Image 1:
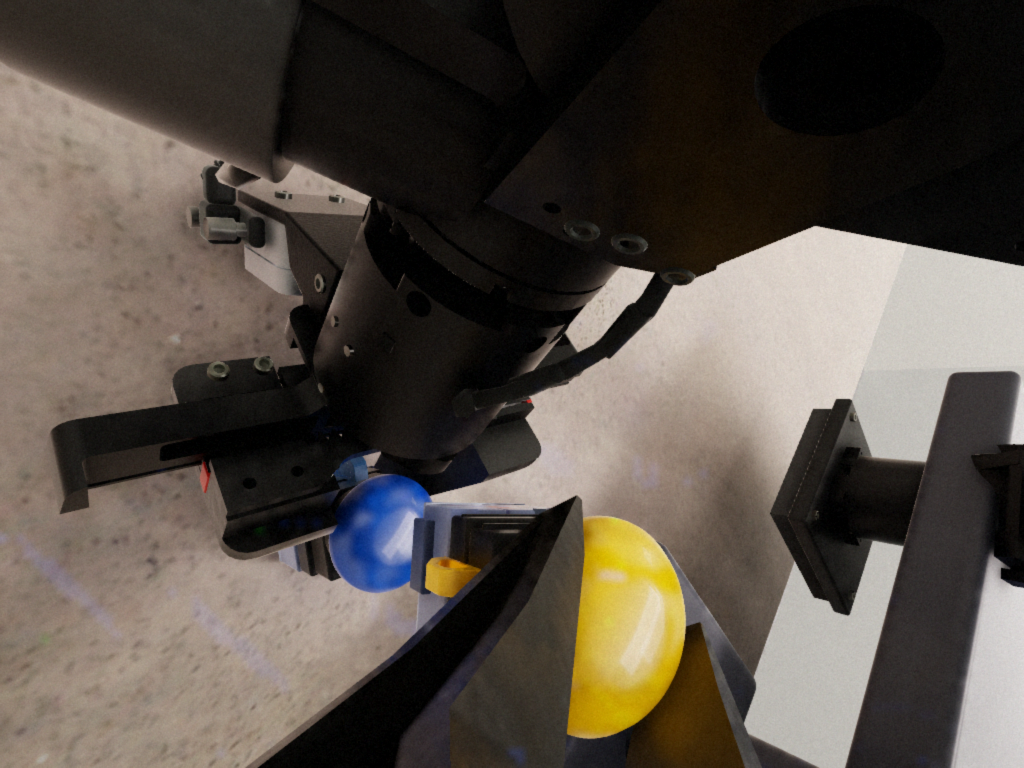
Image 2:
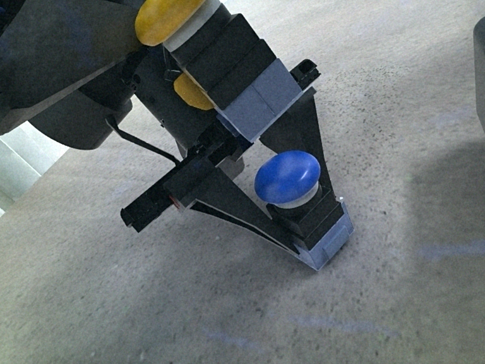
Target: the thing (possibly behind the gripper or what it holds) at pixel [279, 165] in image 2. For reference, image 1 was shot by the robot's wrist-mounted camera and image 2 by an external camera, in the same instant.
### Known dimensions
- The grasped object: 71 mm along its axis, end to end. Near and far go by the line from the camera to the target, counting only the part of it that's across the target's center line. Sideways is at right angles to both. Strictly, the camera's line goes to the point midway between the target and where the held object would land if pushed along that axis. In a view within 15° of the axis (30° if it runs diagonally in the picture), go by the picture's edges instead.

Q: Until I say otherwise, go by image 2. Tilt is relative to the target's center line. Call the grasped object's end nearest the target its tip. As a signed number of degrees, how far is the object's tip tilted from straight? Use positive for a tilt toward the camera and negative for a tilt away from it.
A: +2°

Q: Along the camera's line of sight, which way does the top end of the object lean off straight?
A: Away from the camera

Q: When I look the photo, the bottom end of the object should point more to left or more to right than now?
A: left

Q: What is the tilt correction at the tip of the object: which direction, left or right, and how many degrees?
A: Left, 12°

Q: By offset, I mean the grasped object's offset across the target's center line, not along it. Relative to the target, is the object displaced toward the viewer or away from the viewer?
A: Toward the viewer
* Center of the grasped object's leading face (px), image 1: (468, 569)
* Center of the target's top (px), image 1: (397, 538)
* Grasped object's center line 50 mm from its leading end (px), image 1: (564, 606)
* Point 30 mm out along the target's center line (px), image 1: (447, 557)
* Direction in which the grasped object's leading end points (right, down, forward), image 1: [-0.49, 0.13, 0.86]
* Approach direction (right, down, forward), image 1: [-0.65, 0.02, 0.76]
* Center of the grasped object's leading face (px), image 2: (261, 112)
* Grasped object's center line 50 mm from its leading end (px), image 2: (193, 30)
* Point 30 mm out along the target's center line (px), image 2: (258, 124)
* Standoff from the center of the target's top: 36 mm
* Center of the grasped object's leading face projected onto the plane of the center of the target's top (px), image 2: (286, 164)
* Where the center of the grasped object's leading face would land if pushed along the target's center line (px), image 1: (405, 544)

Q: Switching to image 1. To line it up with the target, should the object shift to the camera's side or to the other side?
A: the camera's side

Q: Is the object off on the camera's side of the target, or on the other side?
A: the other side

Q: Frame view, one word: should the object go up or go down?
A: up

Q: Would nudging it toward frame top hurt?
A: No
